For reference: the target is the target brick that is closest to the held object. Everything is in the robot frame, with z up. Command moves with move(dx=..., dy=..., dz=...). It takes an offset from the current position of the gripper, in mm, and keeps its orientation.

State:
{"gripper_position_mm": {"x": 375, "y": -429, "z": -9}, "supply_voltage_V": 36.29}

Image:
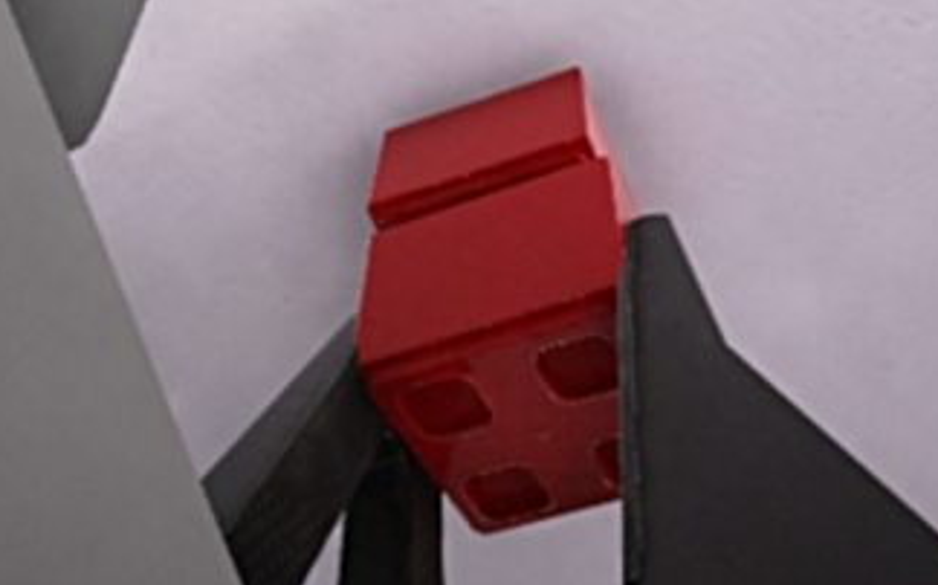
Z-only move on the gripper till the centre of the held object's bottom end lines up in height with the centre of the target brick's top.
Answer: move(dx=0, dy=0, dz=-7)
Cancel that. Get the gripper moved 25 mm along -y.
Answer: move(dx=0, dy=-25, dz=0)
